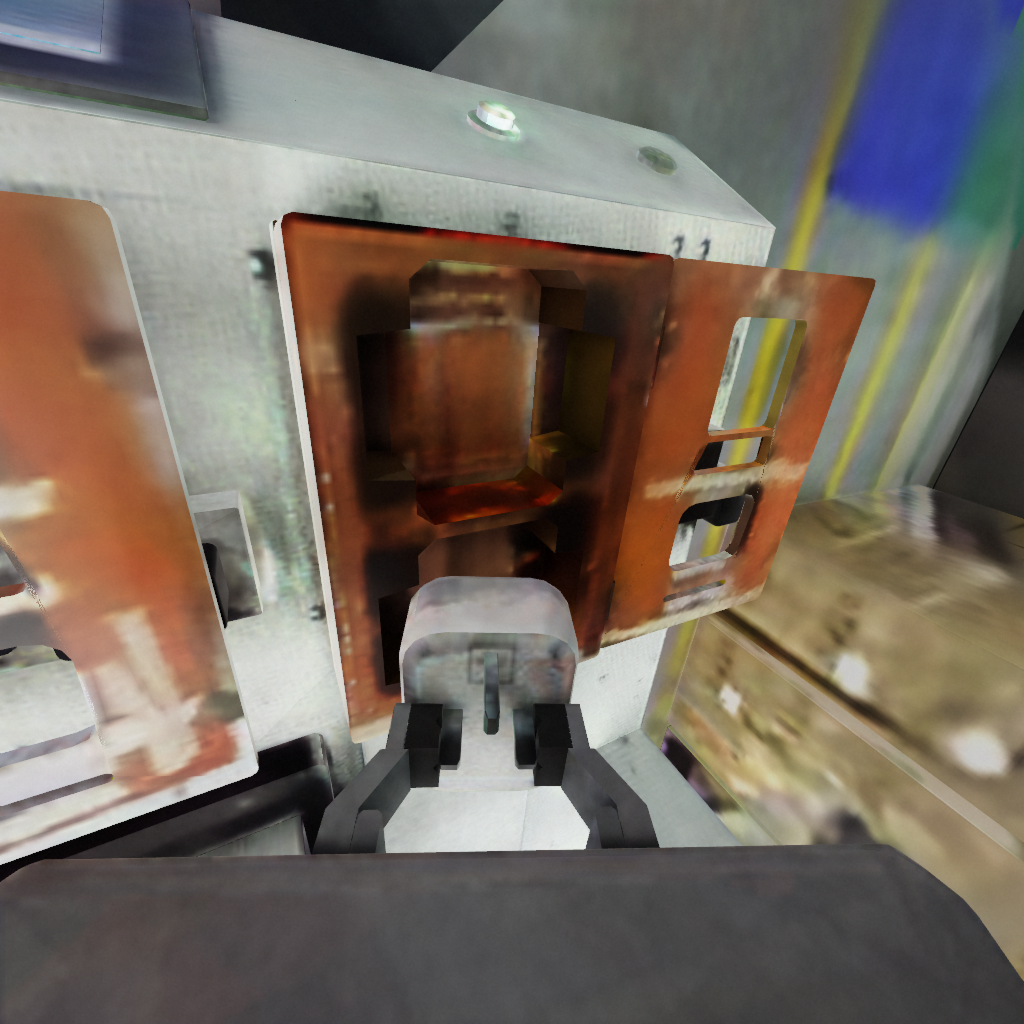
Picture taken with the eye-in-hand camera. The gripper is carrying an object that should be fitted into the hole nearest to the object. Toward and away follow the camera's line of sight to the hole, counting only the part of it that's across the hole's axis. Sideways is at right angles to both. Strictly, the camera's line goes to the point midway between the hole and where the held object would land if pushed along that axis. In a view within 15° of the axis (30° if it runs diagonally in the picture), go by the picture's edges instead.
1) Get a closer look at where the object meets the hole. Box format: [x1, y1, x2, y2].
[210, 490, 720, 1000]
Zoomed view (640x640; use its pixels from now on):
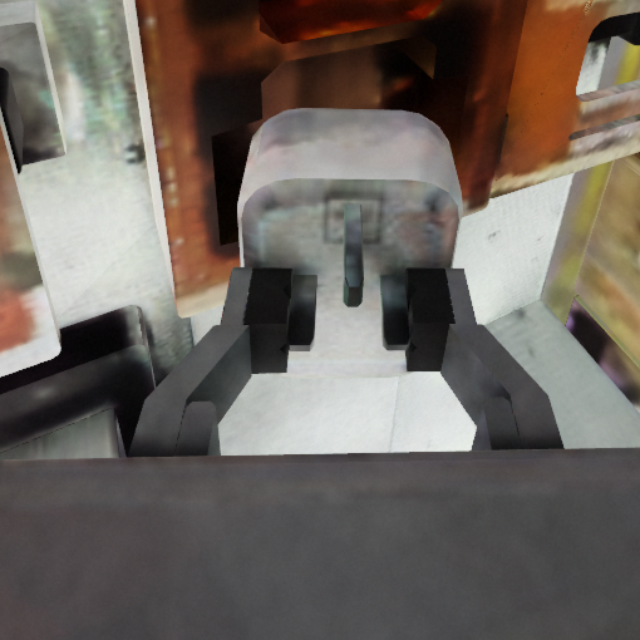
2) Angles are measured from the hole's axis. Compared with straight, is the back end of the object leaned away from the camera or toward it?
Toward the camera
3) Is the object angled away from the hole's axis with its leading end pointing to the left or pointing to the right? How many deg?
right, 22 degrees
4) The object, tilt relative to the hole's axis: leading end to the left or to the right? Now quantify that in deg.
right, 22 degrees
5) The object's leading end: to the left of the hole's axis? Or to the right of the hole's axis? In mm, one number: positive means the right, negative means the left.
-10.2
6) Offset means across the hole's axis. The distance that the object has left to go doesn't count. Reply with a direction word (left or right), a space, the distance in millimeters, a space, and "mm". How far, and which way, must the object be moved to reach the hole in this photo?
right 10.2 mm
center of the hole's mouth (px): [350, 155]
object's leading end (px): [347, 207]
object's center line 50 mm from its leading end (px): [347, 367]
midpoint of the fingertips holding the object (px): [348, 279]
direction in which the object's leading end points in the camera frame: [-0.05, -0.47, 0.88]
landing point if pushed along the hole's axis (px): [320, 165]
